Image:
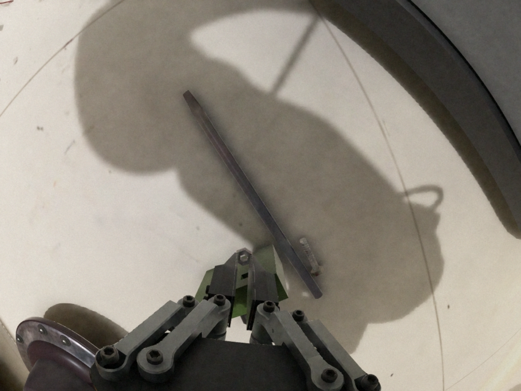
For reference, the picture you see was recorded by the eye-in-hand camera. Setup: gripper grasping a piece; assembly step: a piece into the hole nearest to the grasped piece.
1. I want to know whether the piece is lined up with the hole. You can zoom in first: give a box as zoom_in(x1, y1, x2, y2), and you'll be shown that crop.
zoom_in(210, 220, 310, 320)
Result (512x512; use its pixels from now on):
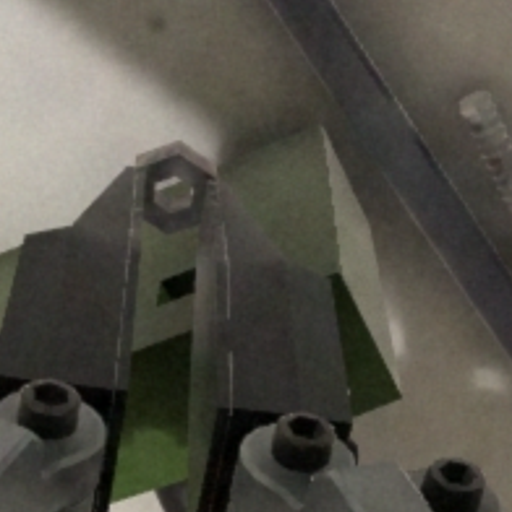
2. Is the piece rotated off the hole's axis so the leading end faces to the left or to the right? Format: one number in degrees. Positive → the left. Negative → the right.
1
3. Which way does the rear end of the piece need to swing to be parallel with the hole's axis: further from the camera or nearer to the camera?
Further
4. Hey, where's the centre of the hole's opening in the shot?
[213, 272]
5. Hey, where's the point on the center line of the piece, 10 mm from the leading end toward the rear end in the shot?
[159, 159]
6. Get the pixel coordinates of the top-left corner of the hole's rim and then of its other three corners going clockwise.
[160, 280], [270, 237], [270, 262], [156, 307]
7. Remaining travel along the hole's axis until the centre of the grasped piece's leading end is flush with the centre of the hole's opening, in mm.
7 mm
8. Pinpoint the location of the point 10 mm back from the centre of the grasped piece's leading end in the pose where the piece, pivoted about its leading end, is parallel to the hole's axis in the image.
[156, 156]
